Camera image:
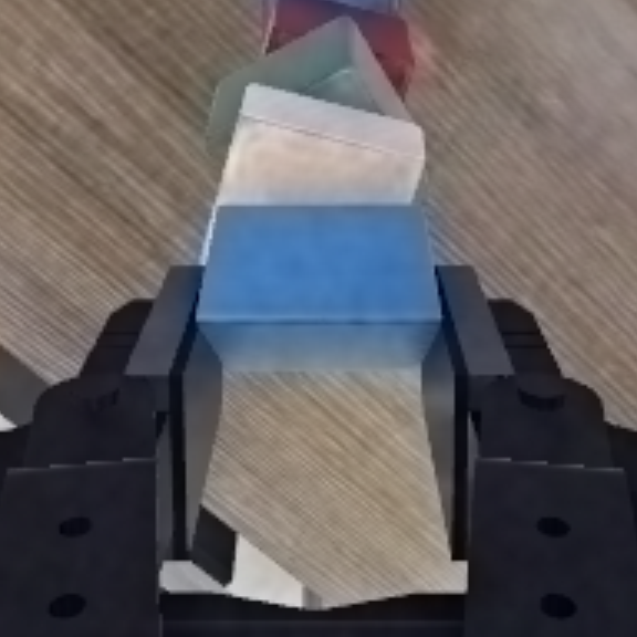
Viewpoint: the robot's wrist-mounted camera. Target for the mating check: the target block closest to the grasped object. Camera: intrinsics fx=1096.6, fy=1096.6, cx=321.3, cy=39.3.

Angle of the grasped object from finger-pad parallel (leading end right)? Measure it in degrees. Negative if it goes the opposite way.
0
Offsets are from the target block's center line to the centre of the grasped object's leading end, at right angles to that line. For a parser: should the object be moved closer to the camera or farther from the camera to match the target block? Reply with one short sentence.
It should be moved closer to the camera.
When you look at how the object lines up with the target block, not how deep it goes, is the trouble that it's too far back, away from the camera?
Yes
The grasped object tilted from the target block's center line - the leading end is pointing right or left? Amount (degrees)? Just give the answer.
0°
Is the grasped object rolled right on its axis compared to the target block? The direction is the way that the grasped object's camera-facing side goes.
no
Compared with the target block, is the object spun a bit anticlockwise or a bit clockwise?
anticlockwise
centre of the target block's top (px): (310, 216)
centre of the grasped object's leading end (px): (321, 285)
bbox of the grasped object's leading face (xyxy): [218, 198, 424, 366]
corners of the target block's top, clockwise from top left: (239, 113), (427, 160), (377, 313), (198, 270)
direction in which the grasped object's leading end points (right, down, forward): [0.01, -0.34, 0.94]
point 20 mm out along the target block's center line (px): (308, 281)
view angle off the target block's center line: 28°
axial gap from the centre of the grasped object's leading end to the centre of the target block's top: 17.4 mm
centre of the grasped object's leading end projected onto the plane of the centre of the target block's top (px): (322, 228)
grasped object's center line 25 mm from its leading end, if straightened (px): (320, 390)
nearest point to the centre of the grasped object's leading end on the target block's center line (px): (308, 272)
